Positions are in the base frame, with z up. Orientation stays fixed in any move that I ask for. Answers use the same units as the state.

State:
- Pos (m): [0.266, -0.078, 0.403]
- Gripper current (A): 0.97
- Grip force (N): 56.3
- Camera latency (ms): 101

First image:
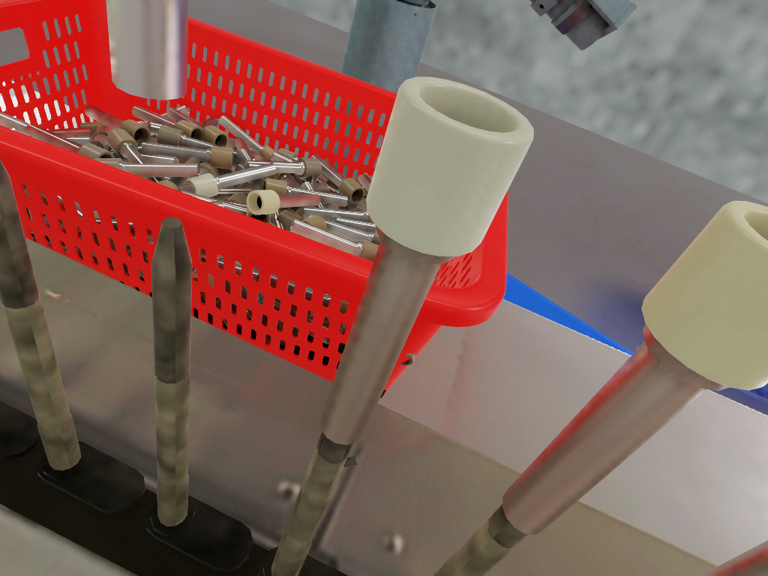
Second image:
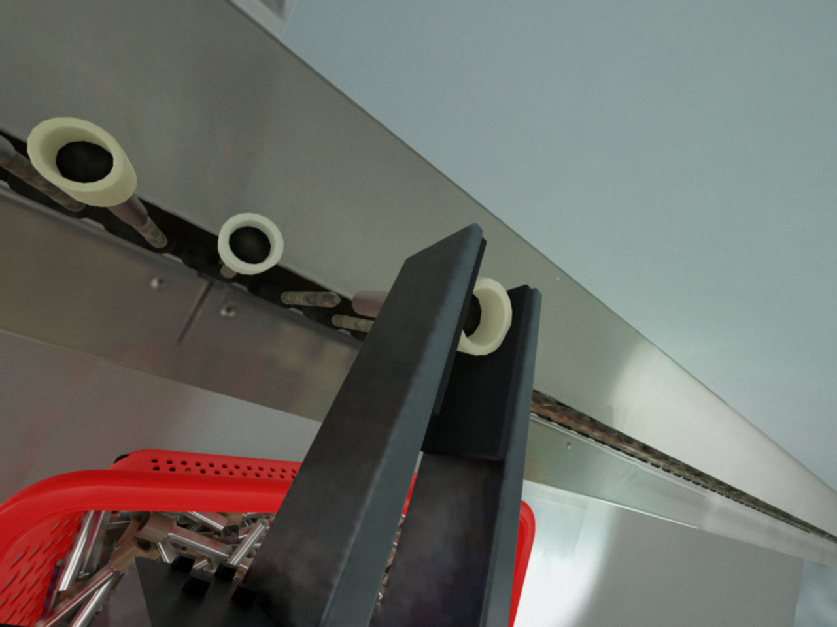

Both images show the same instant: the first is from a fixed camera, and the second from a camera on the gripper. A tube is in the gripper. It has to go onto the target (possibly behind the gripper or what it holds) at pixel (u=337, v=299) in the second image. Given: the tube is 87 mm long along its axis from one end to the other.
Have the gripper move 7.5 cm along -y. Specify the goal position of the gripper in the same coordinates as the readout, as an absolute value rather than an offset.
[0.266, -0.153, 0.403]
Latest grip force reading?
56.3 N
